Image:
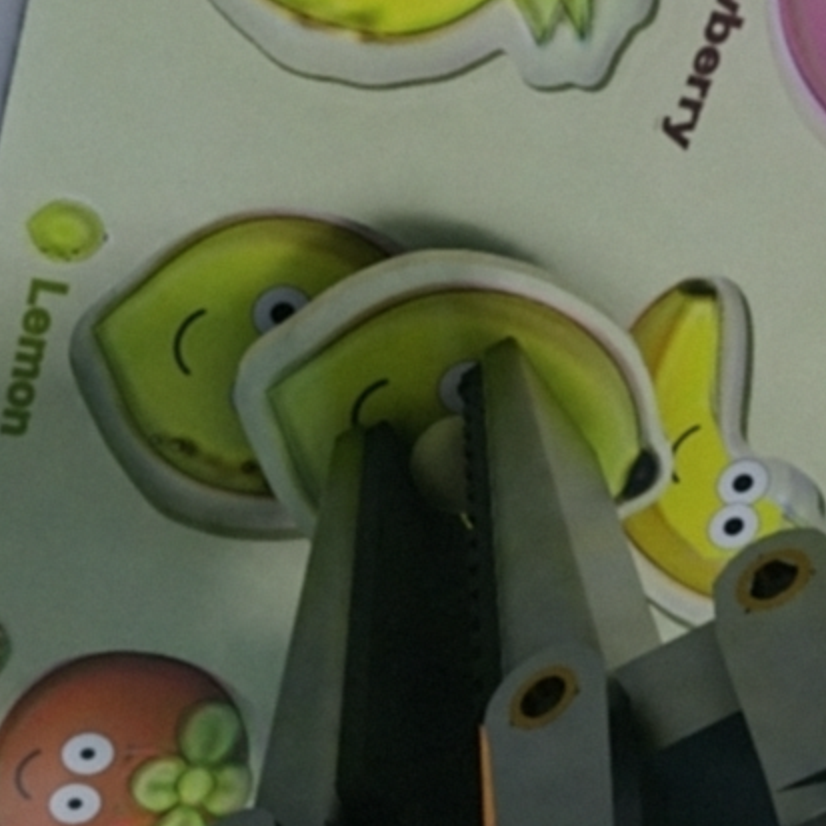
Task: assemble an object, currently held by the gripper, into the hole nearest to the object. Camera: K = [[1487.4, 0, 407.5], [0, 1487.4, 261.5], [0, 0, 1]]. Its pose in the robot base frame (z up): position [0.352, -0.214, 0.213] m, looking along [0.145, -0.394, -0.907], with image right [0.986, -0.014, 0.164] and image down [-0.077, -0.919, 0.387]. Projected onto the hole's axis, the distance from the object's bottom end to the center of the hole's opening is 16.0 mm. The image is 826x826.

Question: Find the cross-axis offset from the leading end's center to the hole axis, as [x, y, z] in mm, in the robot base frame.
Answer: [-20.3, -1.0, 0.0]
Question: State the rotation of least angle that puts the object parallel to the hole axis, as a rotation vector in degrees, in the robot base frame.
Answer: [-5, 7, 0]
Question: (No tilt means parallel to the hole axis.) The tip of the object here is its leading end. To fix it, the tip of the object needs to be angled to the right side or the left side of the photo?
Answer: It needs to be angled to the left side.
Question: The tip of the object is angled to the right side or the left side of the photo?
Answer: It is angled to the right side.
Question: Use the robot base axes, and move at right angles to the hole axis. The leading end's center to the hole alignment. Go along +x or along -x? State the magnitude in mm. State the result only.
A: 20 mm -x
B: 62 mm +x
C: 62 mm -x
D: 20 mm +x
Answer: A
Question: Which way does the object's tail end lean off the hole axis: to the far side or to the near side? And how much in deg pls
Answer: Far side, 3 degrees
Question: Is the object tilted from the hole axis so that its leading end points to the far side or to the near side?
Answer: Near side
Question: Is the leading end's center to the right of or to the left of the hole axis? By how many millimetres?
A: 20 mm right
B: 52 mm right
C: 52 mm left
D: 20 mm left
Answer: A
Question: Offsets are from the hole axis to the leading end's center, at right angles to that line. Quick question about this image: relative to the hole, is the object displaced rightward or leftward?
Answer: It's displaced rightward.
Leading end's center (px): (457, 421)
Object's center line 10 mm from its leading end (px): (463, 467)
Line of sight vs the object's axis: 35 degrees
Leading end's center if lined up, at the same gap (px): (299, 442)
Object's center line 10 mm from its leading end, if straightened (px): (473, 460)
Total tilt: 8 degrees
